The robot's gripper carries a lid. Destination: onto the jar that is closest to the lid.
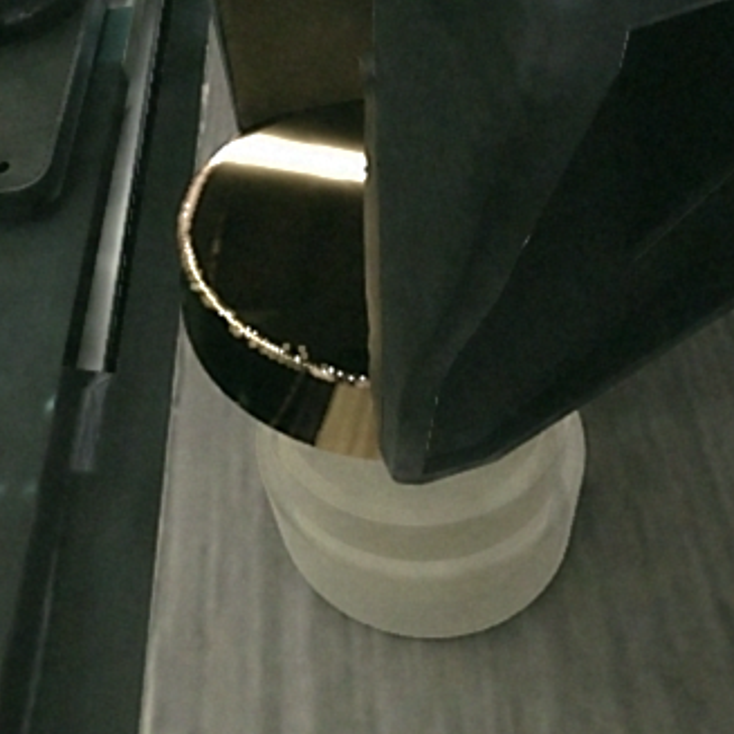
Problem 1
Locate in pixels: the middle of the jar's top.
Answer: (407, 387)
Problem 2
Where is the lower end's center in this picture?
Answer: (373, 298)
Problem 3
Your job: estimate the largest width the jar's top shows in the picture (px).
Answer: 311
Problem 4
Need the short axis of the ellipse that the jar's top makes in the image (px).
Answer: 249
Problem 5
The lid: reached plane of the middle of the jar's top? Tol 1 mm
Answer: no
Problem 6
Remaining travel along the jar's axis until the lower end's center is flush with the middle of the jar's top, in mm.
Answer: 23 mm
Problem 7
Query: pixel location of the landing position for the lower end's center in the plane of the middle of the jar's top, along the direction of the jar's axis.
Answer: (383, 386)
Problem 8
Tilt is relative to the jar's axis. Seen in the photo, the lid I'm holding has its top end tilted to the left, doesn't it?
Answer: No
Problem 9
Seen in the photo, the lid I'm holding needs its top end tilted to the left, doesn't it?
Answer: Yes
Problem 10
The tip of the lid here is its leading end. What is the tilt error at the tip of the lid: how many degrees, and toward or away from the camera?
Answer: 4.4° toward the camera
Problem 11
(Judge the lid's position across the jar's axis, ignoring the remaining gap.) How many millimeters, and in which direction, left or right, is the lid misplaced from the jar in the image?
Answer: 4 mm, left
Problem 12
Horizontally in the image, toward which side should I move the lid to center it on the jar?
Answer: The right.
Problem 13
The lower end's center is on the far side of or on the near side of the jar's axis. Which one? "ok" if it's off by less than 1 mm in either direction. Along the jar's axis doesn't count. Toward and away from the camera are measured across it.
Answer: ok
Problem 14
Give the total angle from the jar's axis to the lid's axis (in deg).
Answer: 11.6
